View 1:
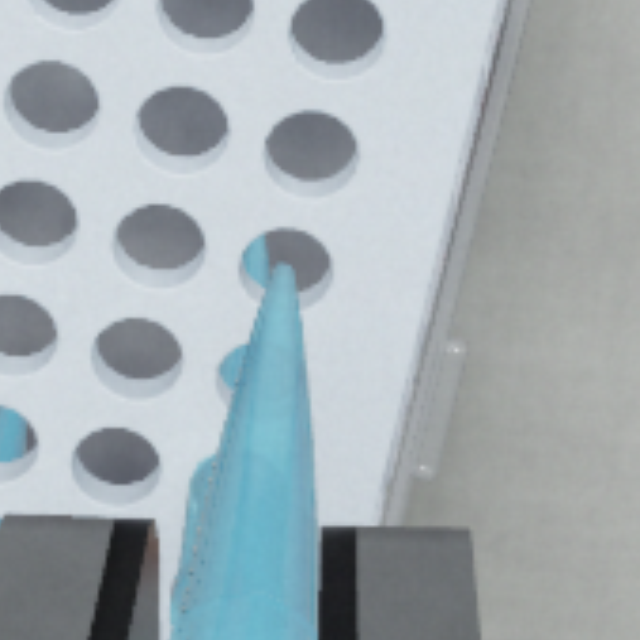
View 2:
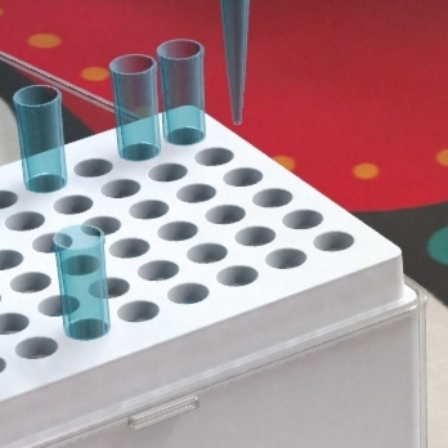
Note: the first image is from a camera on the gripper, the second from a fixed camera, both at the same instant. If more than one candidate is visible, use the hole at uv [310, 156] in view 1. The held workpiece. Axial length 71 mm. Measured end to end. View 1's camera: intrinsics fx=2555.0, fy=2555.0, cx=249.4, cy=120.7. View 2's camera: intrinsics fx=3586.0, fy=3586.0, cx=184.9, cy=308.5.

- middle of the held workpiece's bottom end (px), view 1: (283, 273)
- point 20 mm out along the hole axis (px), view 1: (306, 263)
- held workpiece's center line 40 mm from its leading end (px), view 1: (256, 551)
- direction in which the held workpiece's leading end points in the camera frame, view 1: [0.05, -0.32, 0.95]
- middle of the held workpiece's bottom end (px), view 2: (237, 123)
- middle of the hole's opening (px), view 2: (236, 275)
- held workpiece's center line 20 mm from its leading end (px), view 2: (234, 20)
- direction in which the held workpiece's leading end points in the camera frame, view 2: [0.03, 0.89, 0.46]
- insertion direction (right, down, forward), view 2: [0.06, 0.86, 0.50]
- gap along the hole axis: 29.4 mm
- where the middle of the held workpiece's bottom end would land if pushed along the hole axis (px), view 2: (246, 265)
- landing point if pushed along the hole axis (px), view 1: (292, 113)
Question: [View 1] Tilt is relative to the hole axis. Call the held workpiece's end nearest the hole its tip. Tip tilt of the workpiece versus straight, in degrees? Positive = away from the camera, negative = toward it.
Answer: +3.4°
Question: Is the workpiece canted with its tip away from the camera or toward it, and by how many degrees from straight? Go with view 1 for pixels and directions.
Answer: Tip away from the camera, 3.4°
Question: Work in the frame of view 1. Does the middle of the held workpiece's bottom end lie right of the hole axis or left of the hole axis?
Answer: left
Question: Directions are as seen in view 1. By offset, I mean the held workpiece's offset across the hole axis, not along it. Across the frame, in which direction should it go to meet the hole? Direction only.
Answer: right
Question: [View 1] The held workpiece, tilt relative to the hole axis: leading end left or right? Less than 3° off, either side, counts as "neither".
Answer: neither
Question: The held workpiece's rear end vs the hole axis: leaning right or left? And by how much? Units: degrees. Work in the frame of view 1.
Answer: left, 0.8°
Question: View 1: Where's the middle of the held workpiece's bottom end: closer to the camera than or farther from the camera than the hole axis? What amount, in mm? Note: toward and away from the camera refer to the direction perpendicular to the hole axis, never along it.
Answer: closer, 3.7 mm
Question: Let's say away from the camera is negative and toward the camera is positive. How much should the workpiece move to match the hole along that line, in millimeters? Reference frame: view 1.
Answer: -3.7 mm
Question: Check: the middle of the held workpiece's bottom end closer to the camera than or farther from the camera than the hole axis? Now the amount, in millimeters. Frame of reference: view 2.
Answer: farther, 3.6 mm
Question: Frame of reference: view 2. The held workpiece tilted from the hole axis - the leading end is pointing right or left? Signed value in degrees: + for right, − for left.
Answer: -2.2
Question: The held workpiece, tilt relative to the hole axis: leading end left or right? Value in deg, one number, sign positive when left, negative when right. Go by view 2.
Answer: 2.2
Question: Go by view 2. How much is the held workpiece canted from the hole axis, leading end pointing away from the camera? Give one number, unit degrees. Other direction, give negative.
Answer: -2.7
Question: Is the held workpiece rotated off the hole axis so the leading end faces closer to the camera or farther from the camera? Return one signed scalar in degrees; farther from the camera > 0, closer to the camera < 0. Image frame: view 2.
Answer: -2.7
